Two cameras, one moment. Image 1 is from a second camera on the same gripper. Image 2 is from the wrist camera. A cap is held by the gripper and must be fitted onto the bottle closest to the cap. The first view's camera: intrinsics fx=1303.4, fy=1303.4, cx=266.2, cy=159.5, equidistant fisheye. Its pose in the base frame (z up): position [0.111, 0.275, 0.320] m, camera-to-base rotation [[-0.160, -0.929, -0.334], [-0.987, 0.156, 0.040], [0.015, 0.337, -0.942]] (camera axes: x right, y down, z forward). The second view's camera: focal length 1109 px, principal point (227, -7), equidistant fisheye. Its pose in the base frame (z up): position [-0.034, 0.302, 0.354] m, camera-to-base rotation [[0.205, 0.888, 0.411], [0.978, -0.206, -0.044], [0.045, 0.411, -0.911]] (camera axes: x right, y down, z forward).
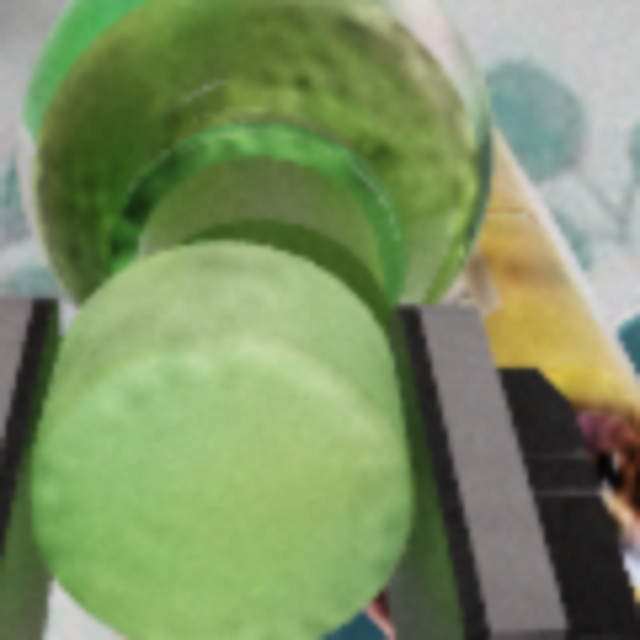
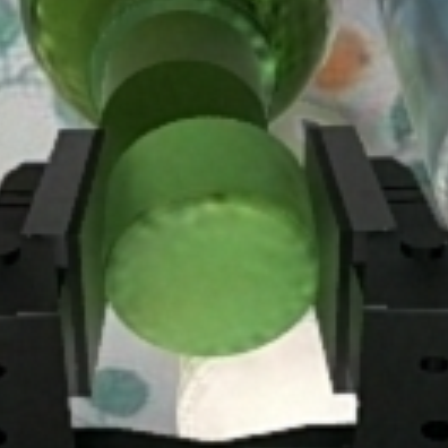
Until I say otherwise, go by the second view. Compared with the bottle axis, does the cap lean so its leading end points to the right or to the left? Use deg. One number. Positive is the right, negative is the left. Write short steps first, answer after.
Leading end at (207, 203)
10 mm back along its center line: (210, 245)
If it were straight, that would be at (209, 245)
The difference has a component of 0.8 px to the right
At about 7.4 px/mm, that's 0.8 / 7.4 = 0.1 mm
Its rear end leans asin(0.1 / 10) = 1° that way, so its leading end points to the left
Final answer: -1
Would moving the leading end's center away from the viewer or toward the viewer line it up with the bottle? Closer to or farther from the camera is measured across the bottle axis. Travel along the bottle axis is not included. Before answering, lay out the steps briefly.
The second view: leading end at (207, 203), bottle at (183, 134)
The first view: leading end at (225, 399), bottle at (259, 345)
Let g be the gap along the axis, d the offset away from the second view's camera, and s the offset to the right in the second view
s ≈ 3.1 mm
In the second view it looks 9.9 mm out along the axis: 0.52 g + 0.85 d - 0.01 s = 9.9
In the first view it looks 4.6 mm out along the axis: 0.47 g - 0.88 d - 0.04 s = 4.6
Solving: g = 14.9 mm, d = 2.6 mm
Final answer: toward
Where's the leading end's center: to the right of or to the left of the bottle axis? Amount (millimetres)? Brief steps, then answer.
Leading end at (207, 203), bottle at (183, 134)
Gap along the axis ≈ 14.9 mm
Pushed straight on, it lands at (204, 147)
Its miss has a component of 20.1 px to the right
Scale that way ≈ 6.51 px/mm
Offset = 20.1 / 6.51 = 3.1 mm
Final answer: right, 3.1 mm
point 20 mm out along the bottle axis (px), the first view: (261, 457)
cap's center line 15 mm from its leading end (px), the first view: (220, 497)
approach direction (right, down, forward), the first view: [-0.01, -0.34, 0.94]
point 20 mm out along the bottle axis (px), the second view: (185, 210)
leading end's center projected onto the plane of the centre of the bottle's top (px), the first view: (227, 320)
